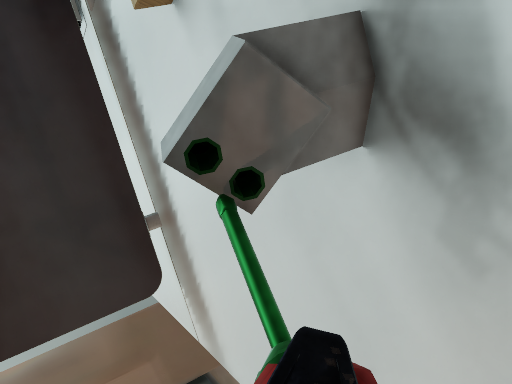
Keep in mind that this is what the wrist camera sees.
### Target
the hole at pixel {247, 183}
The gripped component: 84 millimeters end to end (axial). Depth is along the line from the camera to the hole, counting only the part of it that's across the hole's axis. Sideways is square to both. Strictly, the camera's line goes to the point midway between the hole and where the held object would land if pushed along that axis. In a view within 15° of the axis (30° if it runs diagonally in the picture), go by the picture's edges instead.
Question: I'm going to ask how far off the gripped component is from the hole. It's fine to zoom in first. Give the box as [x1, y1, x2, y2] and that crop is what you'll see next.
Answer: [170, 150, 310, 290]
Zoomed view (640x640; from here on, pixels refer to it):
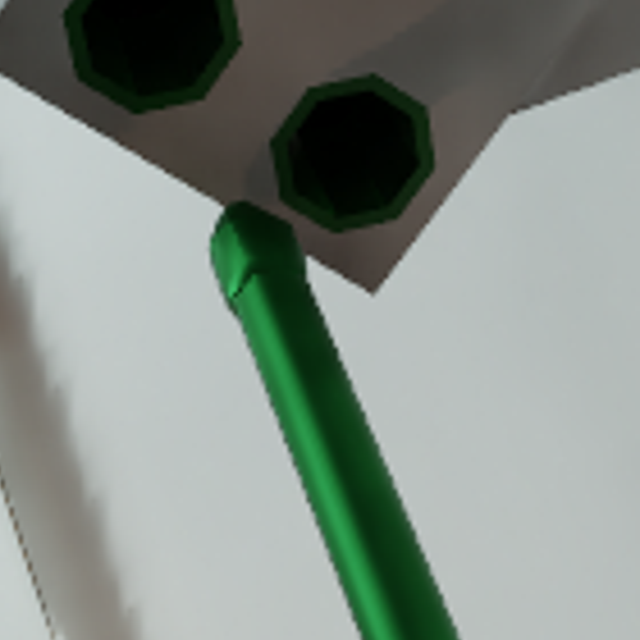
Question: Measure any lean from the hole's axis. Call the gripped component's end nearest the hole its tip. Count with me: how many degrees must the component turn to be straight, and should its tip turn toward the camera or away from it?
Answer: 22 degrees, away from the camera.
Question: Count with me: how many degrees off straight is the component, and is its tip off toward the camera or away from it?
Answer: 22 degrees, toward the camera.
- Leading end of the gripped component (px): [237, 212]
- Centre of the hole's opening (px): [353, 154]
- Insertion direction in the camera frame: [-0.22, -0.38, 0.90]
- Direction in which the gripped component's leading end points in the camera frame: [-0.32, -0.66, 0.68]
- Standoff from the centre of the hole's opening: 1.9 mm
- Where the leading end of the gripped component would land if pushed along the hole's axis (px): [233, 202]
